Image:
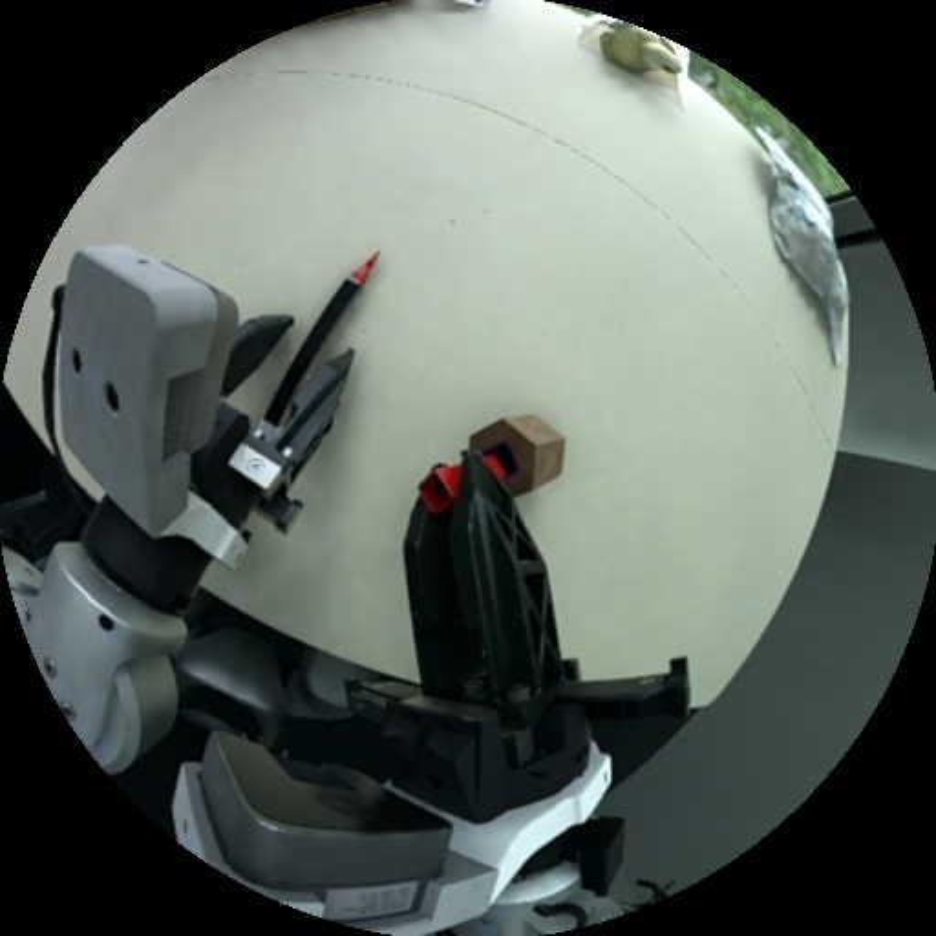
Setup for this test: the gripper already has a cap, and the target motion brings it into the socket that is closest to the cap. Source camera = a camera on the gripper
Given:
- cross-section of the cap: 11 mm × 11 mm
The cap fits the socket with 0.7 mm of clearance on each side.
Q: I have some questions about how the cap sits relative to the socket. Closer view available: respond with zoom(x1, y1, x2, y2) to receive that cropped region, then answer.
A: zoom(360, 380, 550, 570)
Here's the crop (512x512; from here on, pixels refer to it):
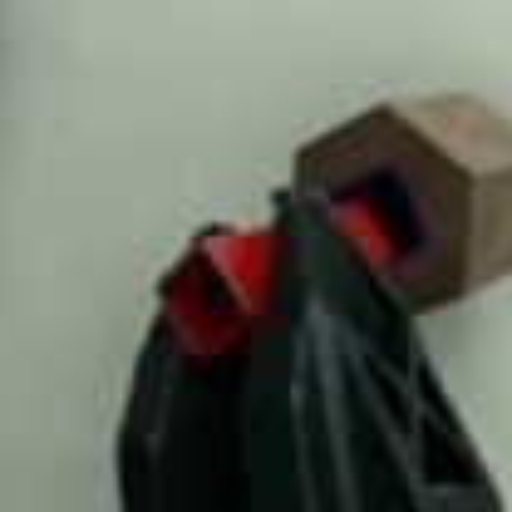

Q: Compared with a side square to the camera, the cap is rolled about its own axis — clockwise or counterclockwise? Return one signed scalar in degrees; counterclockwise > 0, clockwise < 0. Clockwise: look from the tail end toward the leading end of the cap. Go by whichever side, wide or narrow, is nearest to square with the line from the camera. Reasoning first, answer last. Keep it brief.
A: Across its leading end, its midline runs from (336, 216) to (373, 275)
Square to the camera, that would run from (342, 212) to (366, 278)
So it's rolled about 14° counterclockwise
So: +14

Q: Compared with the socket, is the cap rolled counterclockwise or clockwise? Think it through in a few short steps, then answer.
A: Across its leading end, its midline runs from (336, 216) to (373, 275)
Matched to the socket, that would run from (341, 213) to (368, 278)
So it's rolled about 11° counterclockwise
So: Counterclockwise

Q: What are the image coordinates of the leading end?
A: (354, 245)

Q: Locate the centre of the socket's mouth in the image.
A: (375, 220)

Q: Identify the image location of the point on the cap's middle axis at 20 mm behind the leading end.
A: (275, 274)

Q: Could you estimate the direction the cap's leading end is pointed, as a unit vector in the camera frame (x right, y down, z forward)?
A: [0.55, -0.17, 0.81]

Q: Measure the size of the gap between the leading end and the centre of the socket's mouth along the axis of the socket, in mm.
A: 7.2

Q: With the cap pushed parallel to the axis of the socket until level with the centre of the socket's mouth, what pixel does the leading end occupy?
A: (379, 237)

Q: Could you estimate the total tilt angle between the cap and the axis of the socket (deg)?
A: 1
